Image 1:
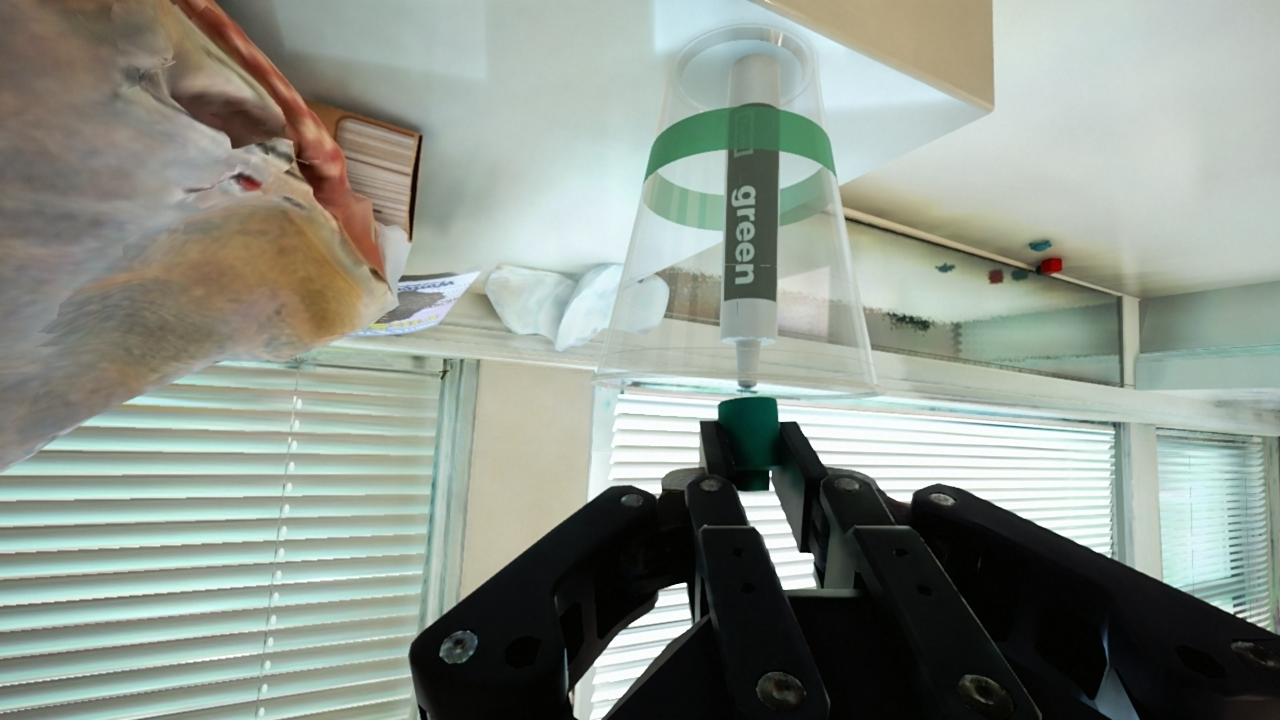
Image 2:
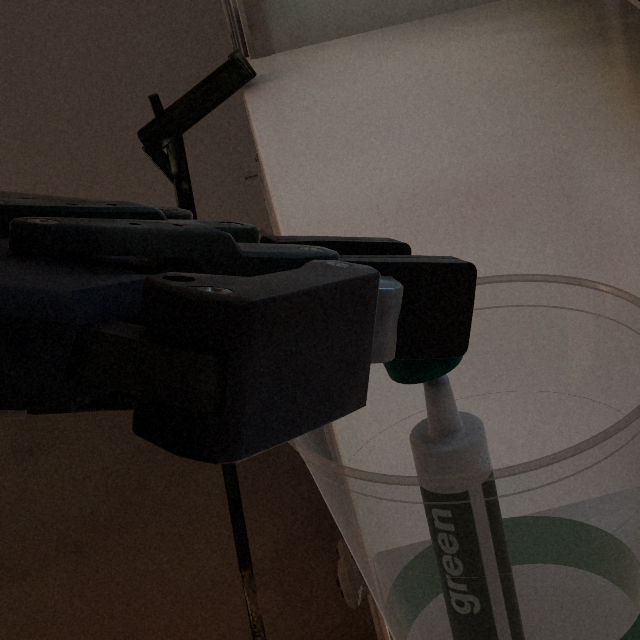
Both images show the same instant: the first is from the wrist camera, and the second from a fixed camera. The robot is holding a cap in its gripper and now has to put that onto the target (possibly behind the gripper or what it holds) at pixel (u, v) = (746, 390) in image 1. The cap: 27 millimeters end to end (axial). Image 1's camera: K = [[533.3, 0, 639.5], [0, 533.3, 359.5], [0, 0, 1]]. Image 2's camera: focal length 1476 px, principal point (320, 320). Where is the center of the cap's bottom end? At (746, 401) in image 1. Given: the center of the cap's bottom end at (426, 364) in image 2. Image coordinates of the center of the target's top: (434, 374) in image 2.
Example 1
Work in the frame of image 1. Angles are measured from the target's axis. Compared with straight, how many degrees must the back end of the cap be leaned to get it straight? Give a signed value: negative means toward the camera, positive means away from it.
+8°
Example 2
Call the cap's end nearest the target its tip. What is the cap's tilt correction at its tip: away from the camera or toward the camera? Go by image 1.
The tip needs 8° toward the camera.
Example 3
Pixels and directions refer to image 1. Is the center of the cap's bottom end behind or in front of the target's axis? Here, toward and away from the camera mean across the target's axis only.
In front
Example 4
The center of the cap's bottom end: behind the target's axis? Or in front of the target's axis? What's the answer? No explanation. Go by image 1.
In front
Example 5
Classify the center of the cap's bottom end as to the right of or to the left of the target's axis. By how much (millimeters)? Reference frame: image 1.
0 mm
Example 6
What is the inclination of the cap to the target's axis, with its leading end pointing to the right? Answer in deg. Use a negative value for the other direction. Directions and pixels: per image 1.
-5
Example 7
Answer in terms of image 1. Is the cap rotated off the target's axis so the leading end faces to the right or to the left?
Left
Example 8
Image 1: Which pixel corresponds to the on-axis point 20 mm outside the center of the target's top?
(745, 454)
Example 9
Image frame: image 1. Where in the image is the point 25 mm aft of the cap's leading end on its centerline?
(751, 483)
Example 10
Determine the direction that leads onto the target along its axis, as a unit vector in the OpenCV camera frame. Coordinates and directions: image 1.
[0.05, -0.99, 0.11]
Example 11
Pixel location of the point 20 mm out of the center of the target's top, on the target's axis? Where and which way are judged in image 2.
(419, 298)
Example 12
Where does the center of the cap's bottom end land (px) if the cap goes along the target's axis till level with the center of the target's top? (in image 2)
(429, 378)
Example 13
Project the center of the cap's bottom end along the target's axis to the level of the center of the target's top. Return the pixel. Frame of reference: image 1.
(747, 389)
